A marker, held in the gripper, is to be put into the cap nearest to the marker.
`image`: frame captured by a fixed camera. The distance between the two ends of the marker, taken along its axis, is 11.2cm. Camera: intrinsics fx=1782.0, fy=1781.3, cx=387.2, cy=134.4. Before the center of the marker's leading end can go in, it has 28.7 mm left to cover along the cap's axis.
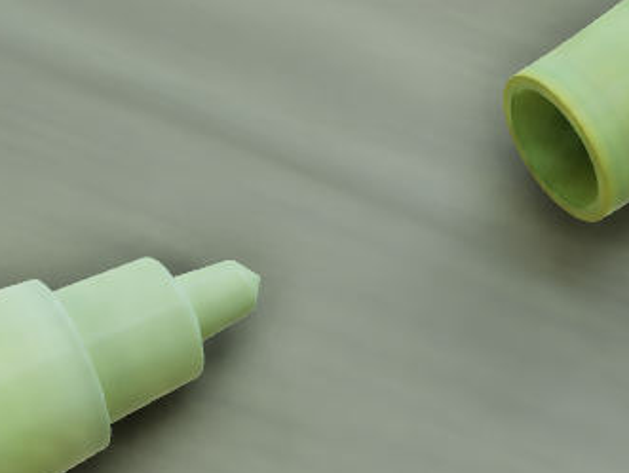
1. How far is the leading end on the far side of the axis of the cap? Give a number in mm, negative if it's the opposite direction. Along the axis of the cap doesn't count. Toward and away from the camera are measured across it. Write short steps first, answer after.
Leading end at x=260, y=277, cap at x=553, y=149
Gap along the axis ≈ 28.7 mm
Pushed straight in, it lands at x=507, y=127
Its miss has a component of 27.3 px further from the camera
Scale that way ≈ 4.19 px/mm
Offset = 27.3 / 4.19 = 6.5 mm
Final answer: 6.5
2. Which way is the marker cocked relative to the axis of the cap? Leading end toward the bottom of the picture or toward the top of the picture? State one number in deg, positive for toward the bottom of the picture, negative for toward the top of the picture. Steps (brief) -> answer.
Leading end at x=260, y=277
20 mm back along its center line: x=60, y=367
If it were straight, that would be at x=69, y=392
The difference has a component of 26.0 px toward the top of the picture
At about 11.47 px/mm, that's 26.0 / 11.47 = 2.3 mm
Its tail end leans asin(2.3 / 20) = 7° that way, so its leading end points toward the bottom of the picture
Final answer: 7
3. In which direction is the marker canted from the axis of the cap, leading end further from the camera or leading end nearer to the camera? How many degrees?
6° further
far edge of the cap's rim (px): x=530, y=162
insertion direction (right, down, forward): [0.81, -0.48, 0.33]
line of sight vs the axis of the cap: 66°
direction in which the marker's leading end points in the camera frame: [0.84, -0.36, 0.42]
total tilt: 9°
